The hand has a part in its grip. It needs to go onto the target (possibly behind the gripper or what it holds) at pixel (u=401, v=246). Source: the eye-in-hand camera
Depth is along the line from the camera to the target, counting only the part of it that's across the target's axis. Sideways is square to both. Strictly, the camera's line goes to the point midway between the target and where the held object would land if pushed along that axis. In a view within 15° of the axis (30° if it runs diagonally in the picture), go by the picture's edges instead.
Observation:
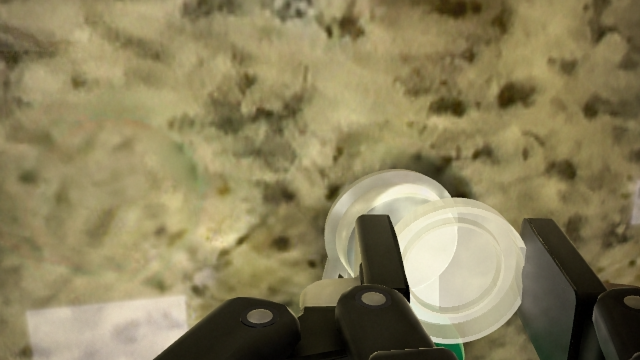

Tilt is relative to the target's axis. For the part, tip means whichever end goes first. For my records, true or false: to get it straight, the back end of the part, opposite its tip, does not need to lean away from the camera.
False
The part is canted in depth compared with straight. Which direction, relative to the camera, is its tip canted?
Away from the camera
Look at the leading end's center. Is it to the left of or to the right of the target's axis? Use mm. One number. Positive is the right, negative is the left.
6.3
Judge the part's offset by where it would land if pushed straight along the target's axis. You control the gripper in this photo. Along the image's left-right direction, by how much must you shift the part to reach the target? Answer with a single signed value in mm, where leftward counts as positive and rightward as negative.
+6.3 mm
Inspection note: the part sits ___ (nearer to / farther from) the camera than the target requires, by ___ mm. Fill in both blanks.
Farther from, 7.1 mm
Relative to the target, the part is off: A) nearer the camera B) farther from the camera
B
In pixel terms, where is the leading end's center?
(449, 263)
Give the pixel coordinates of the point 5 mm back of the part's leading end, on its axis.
(454, 273)
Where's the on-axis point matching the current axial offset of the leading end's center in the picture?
(410, 258)
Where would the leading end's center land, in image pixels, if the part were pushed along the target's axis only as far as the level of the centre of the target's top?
(440, 251)
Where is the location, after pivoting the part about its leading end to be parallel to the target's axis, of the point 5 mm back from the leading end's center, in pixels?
(458, 273)
